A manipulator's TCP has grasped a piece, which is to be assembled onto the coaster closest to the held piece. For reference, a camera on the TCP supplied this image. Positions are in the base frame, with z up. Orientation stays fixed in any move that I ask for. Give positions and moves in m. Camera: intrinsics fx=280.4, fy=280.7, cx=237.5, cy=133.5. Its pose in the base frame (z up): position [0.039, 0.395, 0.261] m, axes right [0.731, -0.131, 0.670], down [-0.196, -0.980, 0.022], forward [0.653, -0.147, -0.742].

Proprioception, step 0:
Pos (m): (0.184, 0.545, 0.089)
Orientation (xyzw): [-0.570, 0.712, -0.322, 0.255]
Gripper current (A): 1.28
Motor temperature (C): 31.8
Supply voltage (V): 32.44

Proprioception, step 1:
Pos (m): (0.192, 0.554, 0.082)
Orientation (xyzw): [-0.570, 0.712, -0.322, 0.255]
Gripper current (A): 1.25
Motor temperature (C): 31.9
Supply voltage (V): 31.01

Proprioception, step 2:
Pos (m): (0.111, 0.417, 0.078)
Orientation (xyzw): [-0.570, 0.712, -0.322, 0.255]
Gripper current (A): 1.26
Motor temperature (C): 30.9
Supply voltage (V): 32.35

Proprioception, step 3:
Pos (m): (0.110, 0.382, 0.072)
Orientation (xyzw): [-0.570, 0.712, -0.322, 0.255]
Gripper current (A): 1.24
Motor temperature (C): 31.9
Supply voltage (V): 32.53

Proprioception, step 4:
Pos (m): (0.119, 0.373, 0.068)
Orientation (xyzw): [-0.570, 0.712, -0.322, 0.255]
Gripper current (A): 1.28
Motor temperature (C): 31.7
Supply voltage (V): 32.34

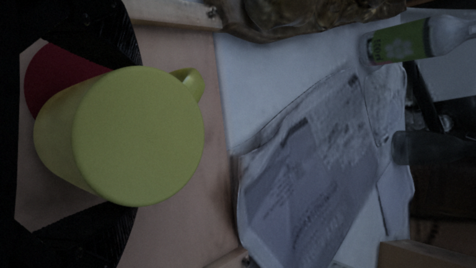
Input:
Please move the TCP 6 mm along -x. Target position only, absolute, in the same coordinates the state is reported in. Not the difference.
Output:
(0.113, 0.373, 0.068)
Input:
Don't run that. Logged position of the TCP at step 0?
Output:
(0.184, 0.545, 0.089)
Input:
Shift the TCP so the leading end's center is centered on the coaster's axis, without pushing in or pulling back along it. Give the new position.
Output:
(0.128, 0.406, 0.068)
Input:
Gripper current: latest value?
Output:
1.28 A
